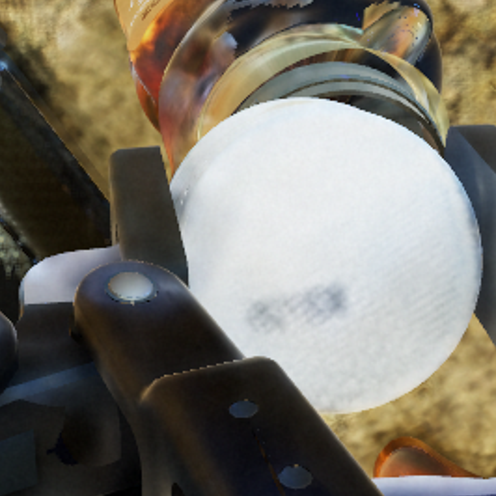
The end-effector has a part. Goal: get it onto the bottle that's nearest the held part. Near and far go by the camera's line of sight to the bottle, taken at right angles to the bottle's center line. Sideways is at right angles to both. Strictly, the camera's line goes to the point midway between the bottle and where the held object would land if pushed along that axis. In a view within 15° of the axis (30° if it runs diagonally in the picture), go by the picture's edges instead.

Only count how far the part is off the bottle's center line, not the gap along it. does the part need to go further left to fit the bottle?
no
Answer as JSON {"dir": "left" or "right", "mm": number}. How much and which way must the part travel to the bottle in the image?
{"dir": "right", "mm": 8}
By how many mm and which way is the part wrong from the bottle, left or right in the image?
8 mm left
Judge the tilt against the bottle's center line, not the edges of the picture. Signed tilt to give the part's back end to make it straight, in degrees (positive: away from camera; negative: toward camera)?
+17°
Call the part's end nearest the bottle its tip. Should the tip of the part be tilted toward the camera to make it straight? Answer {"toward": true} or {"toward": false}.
{"toward": true}
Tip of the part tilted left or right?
Left
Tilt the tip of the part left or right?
Right
